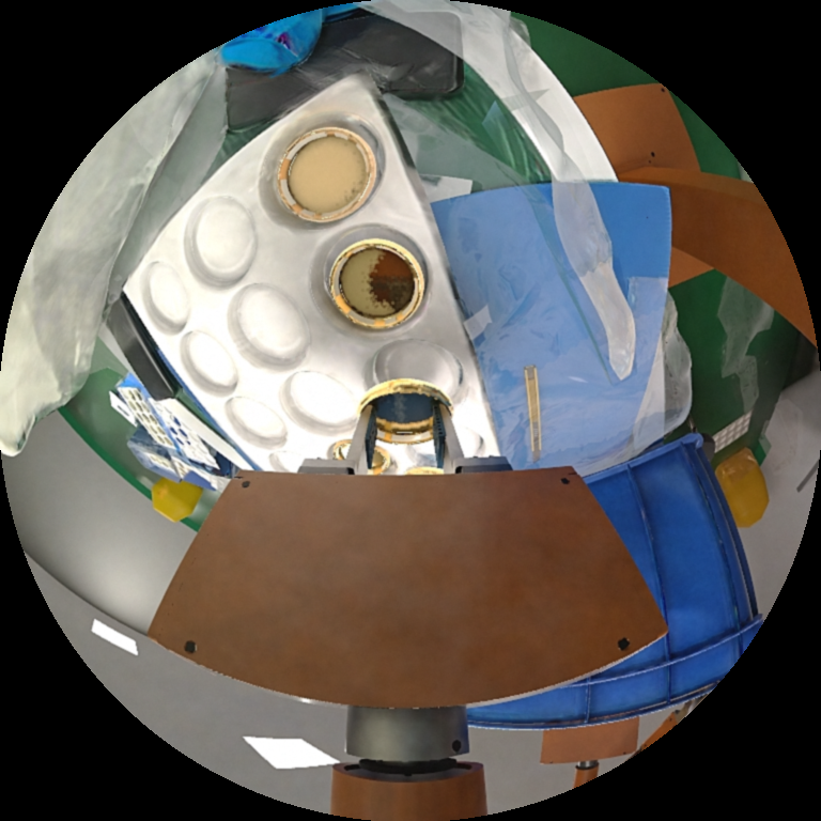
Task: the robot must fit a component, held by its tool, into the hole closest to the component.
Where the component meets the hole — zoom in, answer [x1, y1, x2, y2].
[280, 260, 510, 490]
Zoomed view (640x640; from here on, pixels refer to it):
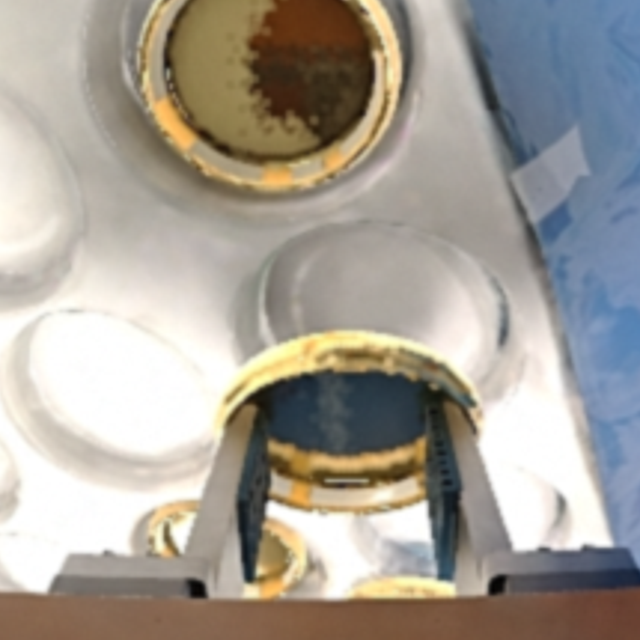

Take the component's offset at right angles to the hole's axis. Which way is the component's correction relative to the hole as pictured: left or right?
Right

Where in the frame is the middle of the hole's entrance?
(377, 352)

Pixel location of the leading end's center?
(348, 415)

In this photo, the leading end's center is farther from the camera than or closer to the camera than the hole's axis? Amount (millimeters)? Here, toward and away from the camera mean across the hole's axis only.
closer, 5 mm

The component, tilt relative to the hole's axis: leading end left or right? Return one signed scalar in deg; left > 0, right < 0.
8

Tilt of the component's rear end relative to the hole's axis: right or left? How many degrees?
right, 8°

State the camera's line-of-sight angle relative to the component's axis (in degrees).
53°

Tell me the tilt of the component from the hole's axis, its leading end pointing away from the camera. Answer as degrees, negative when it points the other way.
-9

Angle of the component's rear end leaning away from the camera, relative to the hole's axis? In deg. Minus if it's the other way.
9

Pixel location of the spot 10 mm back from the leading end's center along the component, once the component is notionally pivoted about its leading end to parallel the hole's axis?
(343, 443)

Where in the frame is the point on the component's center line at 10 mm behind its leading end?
(349, 448)

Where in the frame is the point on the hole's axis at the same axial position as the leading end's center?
(365, 431)
